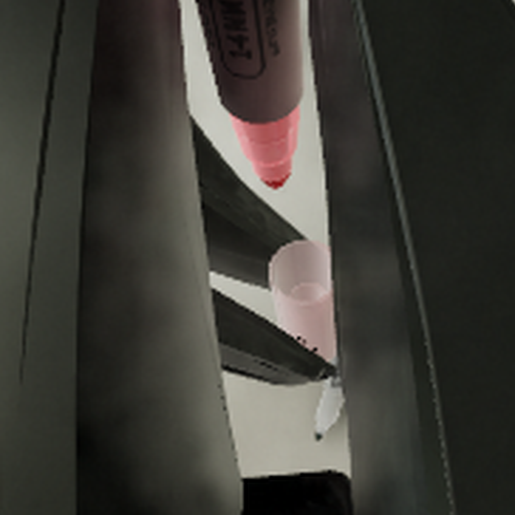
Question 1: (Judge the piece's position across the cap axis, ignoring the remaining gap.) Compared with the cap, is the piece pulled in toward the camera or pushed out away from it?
Pushed out

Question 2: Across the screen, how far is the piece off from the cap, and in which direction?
2.9 mm to the left

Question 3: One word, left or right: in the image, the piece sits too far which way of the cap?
left
